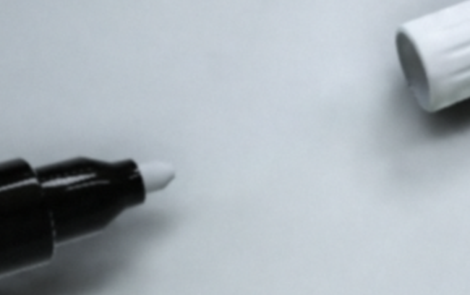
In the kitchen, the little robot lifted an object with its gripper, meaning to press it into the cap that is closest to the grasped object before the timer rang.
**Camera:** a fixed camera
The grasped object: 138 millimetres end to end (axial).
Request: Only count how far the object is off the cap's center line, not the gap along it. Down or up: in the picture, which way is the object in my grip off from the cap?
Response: down
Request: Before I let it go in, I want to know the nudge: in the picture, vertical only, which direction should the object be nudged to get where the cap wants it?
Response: Up
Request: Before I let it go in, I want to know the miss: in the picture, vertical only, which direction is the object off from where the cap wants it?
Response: Down
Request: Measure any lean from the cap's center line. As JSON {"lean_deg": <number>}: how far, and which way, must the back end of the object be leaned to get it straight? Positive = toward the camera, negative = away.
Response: {"lean_deg": -10}
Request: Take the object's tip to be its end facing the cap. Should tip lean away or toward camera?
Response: toward
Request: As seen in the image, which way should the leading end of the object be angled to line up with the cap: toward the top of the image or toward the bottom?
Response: top
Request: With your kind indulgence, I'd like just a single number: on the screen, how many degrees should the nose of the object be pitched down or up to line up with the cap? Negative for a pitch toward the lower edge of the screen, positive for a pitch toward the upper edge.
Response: +5°
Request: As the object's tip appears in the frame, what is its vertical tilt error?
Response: Tip tilted down
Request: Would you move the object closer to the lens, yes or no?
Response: No
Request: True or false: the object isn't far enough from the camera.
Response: True
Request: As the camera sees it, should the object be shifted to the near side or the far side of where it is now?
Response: the far side
